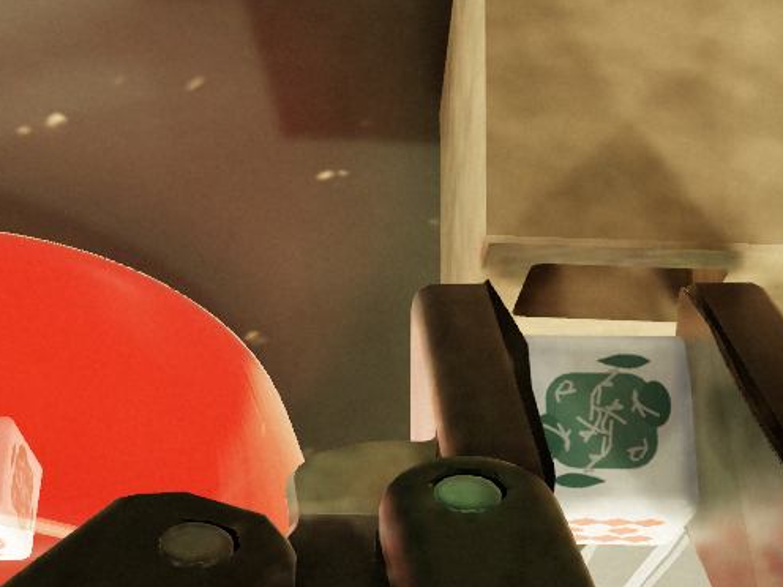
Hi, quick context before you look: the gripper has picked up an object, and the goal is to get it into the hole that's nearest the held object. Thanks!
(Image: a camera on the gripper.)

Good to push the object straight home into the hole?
No. Roll the object 2 degrees clockwise, as seen from its tail end. Move the object 3 mm right and 3 mm away from the camera. Then guide it straight in.

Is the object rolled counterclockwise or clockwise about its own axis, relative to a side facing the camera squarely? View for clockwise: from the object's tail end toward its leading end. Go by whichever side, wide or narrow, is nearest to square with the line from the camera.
Clockwise

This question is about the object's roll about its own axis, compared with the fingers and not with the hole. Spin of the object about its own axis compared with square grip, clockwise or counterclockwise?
Counterclockwise
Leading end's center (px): (586, 356)
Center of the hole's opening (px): (615, 294)
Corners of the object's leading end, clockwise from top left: (503, 331), (689, 332), (662, 379), (491, 378)
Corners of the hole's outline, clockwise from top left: (532, 262), (731, 269), (691, 323), (509, 316)
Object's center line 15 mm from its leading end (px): (594, 520)
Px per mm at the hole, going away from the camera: 3.1
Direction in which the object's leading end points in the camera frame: [0.03, -0.93, 0.37]
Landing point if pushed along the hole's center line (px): (584, 286)
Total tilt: 2 degrees
